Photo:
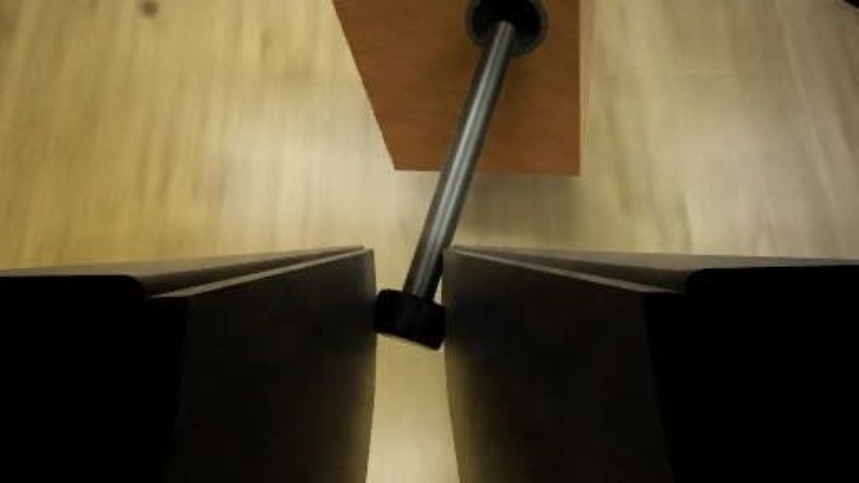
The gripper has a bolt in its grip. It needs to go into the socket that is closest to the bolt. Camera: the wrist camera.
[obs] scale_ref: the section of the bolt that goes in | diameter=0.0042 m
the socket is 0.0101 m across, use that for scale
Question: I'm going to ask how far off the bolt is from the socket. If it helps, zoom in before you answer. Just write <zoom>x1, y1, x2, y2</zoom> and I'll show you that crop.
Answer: <zoom>380, 0, 610, 230</zoom>
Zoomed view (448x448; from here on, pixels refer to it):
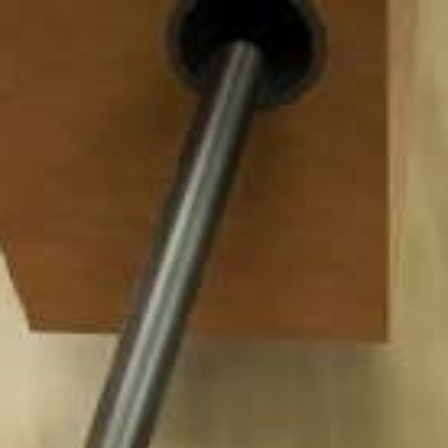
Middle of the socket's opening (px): (245, 46)
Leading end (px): (243, 53)
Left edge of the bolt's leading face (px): (216, 45)
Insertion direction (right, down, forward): [0.21, -0.82, 0.53]
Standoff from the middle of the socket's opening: 1.1 mm
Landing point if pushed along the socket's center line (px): (245, 43)
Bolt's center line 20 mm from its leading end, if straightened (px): (198, 247)
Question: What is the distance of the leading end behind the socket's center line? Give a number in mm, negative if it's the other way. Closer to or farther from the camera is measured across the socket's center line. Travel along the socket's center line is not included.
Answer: -0.3
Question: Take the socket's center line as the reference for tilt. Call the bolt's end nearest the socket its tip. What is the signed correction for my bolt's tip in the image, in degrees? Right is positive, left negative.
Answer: -4°
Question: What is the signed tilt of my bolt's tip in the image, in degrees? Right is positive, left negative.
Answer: 4°
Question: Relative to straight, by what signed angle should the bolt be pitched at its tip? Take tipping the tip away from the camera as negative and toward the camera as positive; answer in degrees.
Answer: -19°
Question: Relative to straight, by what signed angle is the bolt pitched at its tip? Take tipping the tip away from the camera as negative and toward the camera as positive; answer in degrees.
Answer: +19°
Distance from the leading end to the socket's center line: 0.3 mm
